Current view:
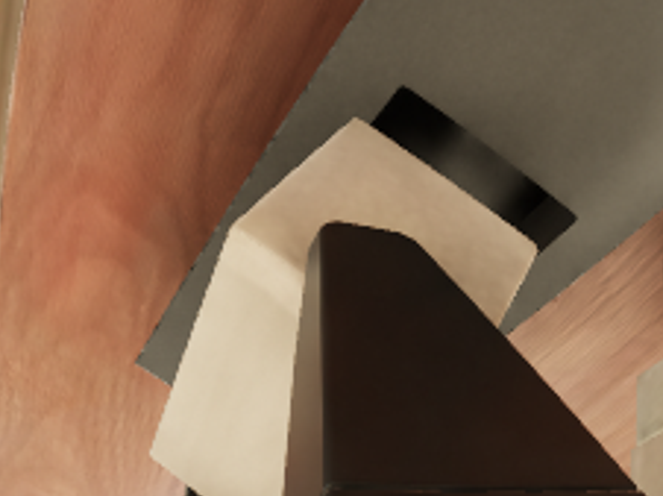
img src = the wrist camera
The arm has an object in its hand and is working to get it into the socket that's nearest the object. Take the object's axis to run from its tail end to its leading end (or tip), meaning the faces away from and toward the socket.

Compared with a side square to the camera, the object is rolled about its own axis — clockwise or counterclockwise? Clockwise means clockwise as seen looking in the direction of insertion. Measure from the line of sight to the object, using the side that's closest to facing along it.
counterclockwise
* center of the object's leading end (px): x=360, y=309
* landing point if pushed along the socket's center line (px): x=374, y=276
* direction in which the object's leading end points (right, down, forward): [0.50, -0.59, 0.63]
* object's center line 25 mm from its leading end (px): x=277, y=416
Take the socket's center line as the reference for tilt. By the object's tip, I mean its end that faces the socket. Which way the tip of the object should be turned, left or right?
It should be turned to the left.
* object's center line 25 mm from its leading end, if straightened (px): x=310, y=429
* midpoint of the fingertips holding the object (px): x=277, y=385
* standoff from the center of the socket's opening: 8.4 mm
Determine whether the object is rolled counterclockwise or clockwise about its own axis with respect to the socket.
counterclockwise
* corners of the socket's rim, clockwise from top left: x=402, y=83, x=579, y=218, x=356, y=408, x=222, y=321
